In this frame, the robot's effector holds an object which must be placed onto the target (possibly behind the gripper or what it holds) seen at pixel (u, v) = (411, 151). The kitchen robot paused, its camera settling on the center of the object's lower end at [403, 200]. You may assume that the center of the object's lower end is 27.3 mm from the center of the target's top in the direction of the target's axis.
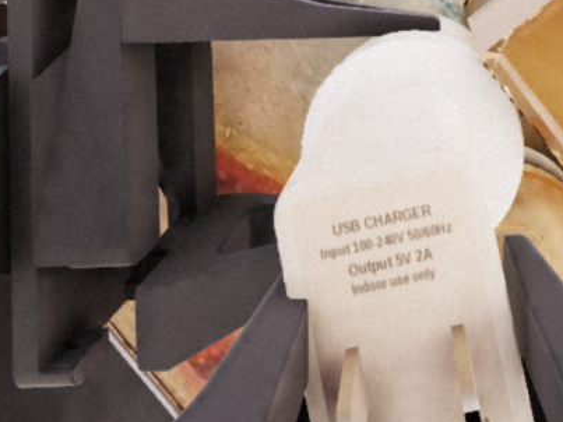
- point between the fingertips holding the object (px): [414, 271]
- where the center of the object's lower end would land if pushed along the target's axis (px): [410, 161]
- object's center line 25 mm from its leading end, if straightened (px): [393, 253]
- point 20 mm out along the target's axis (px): [406, 176]

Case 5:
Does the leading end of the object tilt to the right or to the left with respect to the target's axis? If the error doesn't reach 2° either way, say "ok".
left
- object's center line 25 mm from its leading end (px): [403, 253]

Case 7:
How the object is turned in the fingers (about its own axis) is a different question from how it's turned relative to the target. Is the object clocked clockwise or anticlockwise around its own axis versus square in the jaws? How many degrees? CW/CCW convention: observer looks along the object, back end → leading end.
anticlockwise, 9.6°

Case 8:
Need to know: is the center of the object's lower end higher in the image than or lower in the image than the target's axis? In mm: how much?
lower, 2 mm
